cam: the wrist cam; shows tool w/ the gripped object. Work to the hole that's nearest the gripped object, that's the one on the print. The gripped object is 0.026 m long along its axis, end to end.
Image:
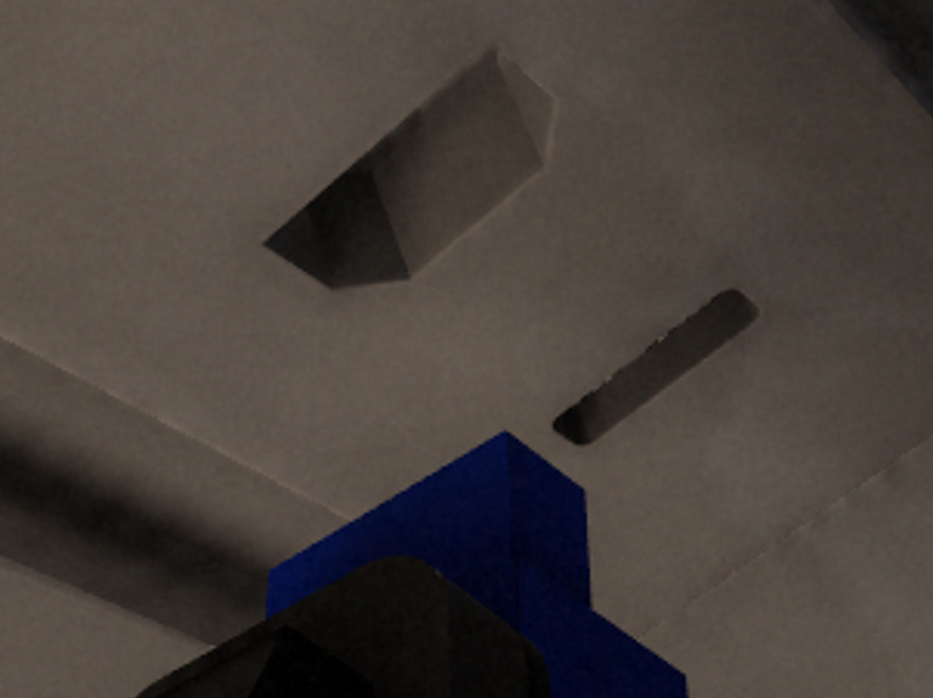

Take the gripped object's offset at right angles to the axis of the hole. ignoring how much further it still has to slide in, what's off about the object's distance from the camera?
it's too close
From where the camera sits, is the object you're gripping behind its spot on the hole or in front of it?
In front
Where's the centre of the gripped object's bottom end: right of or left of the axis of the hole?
left
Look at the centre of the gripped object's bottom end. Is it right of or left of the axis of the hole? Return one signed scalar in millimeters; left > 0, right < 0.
+6
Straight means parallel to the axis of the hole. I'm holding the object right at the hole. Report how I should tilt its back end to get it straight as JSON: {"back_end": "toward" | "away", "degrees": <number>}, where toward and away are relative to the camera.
{"back_end": "away", "degrees": 4}
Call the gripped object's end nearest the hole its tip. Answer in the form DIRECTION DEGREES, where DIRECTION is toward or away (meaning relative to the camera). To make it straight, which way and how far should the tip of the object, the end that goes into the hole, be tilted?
toward 4
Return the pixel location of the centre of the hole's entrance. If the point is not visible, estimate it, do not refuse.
(427, 189)
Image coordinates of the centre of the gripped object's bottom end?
(436, 541)
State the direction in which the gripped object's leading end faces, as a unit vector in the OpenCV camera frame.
[0.00, -0.80, 0.60]
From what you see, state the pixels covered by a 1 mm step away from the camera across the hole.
12.0
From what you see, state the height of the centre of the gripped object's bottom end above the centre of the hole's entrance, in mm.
28 mm
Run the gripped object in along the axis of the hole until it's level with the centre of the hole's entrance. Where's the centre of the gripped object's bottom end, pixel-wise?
(312, 183)
